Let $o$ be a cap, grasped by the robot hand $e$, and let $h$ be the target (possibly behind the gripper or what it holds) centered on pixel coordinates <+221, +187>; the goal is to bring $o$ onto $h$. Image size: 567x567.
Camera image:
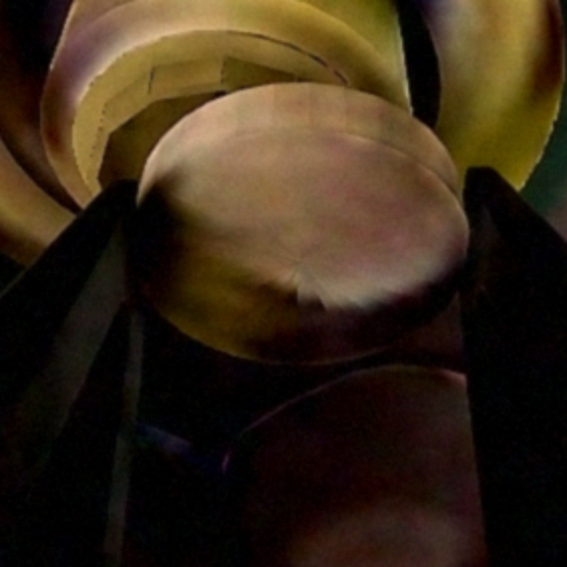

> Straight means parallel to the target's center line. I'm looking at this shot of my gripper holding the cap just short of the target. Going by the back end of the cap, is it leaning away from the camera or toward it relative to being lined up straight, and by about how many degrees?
Toward the camera, 3°
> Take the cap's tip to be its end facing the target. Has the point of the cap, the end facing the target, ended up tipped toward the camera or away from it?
Away from it
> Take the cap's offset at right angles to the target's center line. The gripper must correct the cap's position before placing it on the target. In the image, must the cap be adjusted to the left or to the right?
To the left
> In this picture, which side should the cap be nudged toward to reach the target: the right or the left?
It should be nudged toward the left.
